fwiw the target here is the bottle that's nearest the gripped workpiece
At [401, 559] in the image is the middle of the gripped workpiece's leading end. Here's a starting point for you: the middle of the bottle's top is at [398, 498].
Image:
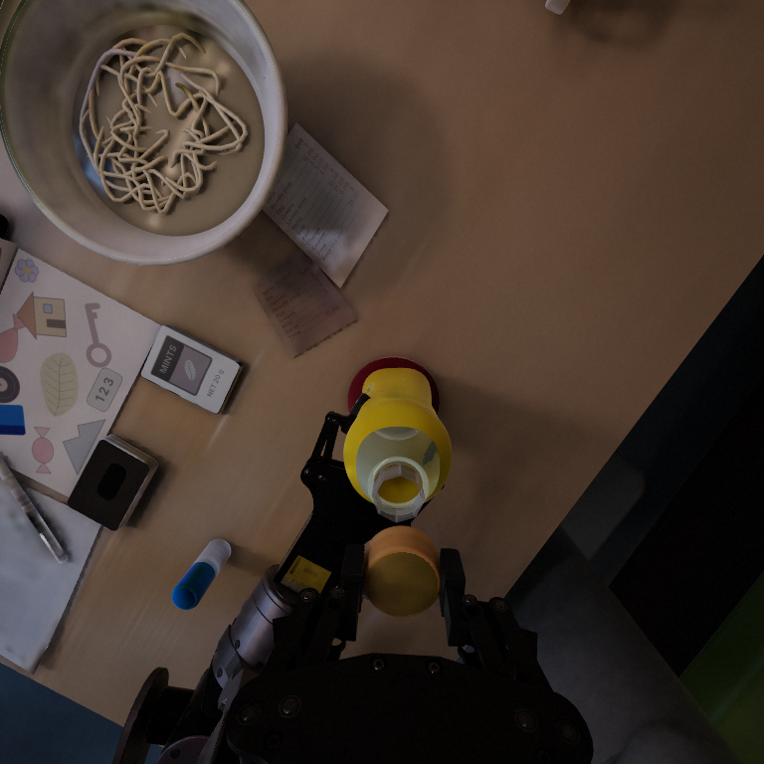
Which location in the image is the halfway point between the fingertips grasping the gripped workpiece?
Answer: [401, 569]
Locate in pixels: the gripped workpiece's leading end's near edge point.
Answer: [400, 525]
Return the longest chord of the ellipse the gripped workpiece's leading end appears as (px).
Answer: 75 px
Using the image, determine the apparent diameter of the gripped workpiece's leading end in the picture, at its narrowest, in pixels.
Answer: 67 px
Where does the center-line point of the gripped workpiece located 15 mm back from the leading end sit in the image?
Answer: [402, 582]
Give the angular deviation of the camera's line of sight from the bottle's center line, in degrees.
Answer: 25 degrees
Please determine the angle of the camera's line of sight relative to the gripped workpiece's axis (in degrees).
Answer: 33 degrees
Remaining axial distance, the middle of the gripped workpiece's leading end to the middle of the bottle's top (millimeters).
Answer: 31.4 mm
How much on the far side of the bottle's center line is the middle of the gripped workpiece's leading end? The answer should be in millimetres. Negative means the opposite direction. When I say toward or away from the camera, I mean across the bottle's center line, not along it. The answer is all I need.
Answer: 12.7
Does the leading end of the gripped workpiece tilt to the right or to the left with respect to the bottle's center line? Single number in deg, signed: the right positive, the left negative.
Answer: 0
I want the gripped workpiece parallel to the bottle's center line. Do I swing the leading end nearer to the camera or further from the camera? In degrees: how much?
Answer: Further, 1 degree
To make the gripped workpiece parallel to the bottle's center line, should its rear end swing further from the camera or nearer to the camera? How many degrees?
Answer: Nearer, 1 degree
